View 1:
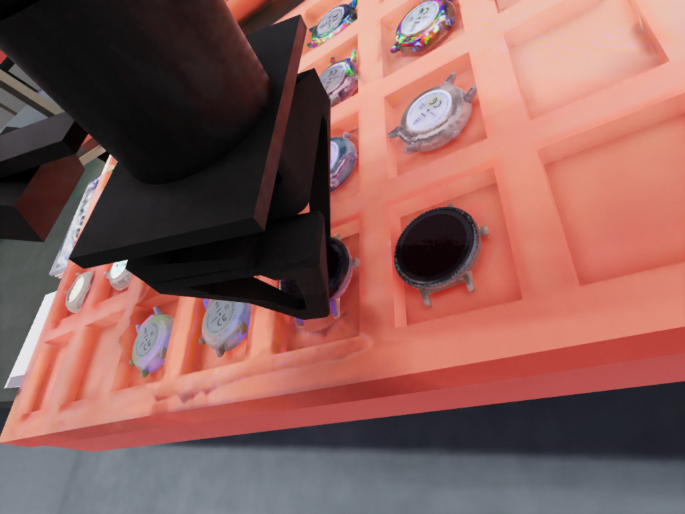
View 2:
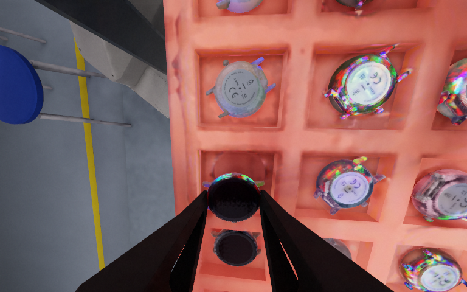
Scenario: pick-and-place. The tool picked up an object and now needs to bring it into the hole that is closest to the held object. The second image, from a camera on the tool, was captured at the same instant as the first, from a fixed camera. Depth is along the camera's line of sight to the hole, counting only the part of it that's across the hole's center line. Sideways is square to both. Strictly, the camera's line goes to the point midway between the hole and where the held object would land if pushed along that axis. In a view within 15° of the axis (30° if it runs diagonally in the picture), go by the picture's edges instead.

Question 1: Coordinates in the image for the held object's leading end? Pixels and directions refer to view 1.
(323, 280)
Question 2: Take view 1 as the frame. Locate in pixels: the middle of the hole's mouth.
(316, 285)
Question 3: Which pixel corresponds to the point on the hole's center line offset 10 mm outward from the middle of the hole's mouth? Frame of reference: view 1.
(304, 278)
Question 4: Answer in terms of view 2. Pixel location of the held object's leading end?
(233, 192)
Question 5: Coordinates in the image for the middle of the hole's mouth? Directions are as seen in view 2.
(234, 183)
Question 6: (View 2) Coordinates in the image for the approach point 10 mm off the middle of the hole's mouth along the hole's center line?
(233, 188)
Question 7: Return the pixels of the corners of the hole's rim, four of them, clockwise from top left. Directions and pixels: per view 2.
(195, 149), (278, 153), (272, 215), (197, 209)
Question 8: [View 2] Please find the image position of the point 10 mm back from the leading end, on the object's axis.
(233, 200)
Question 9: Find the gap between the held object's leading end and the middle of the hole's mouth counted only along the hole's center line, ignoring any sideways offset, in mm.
3.2
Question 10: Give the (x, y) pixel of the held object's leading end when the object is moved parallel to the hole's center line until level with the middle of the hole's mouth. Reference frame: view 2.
(234, 190)
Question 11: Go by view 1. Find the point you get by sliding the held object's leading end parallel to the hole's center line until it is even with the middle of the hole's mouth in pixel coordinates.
(326, 283)
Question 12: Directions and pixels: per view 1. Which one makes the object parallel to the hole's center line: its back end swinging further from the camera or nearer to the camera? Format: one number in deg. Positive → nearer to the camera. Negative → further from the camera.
-1
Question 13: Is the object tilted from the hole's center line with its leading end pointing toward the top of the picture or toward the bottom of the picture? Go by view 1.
down
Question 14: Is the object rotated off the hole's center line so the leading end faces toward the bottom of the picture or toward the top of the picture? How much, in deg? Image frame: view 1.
5° down
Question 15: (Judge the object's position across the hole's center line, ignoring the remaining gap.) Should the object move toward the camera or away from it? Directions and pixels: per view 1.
away
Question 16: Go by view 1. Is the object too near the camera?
Yes
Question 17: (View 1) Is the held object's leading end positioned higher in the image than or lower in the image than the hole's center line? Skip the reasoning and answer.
higher
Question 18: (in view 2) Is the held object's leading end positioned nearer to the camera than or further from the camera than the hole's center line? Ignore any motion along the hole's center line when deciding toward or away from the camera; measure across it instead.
further
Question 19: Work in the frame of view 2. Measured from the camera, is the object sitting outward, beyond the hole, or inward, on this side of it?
Outward
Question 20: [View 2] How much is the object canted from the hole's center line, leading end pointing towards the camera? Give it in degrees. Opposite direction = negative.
3
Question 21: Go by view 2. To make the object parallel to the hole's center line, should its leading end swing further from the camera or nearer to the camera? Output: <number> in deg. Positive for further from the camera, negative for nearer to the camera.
3
